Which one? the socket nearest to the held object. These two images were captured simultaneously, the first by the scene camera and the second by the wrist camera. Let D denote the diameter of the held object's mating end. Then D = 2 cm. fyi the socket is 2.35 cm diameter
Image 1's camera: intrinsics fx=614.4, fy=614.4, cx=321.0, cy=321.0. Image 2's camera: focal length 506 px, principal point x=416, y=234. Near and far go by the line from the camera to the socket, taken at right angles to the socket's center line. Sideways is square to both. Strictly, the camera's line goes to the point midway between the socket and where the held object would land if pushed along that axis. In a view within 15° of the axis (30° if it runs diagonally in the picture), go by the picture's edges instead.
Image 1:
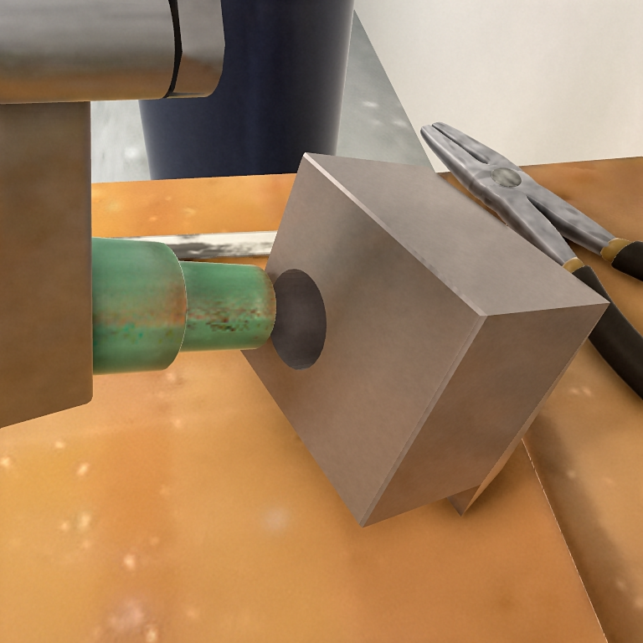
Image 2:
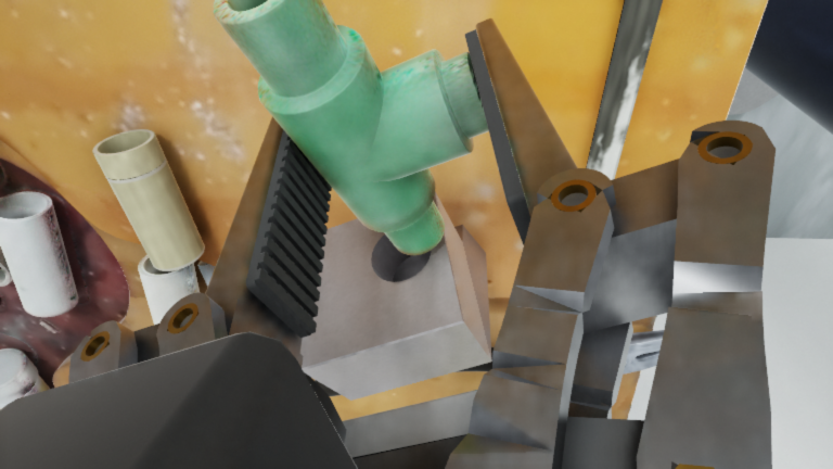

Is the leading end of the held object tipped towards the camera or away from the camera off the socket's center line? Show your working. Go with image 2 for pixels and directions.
If it were straight, the held object would be seen about 38° from end-on
It's seen about 35° from end-on
Its rear end leans 38 - 35 = 3° towards the camera, so its leading end points away from the camera
Answer: away
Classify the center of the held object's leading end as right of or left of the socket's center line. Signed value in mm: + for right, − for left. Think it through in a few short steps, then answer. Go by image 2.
Leading end at x=418, y=230, socket at x=400, y=253
Gap along the axis ≈ 5.4 mm
Pushed straight in, it lands at x=423, y=238
Its miss has a component of 26.6 px right
Scale that way ≈ 2.74 px/mm
Offset = 26.6 / 2.74 = 9.7 mm
Answer: 9.7
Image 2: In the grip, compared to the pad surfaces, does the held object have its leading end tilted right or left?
left
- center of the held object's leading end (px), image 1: x=253, y=307
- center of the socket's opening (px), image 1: x=295, y=319
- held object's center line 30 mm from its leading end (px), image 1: x=131, y=307
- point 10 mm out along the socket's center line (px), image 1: x=258, y=322
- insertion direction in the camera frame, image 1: [0.79, -0.07, 0.61]
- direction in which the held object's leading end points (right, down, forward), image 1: [0.77, -0.01, 0.64]
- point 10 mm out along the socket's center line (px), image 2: x=390, y=239
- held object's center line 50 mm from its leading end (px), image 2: x=359, y=145
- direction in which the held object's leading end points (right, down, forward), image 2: [0.32, 0.46, 0.83]
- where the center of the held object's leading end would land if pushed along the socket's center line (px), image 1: x=272, y=305
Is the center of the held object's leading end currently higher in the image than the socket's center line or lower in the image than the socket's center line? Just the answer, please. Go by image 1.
higher
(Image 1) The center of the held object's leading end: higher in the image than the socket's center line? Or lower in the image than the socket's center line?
higher
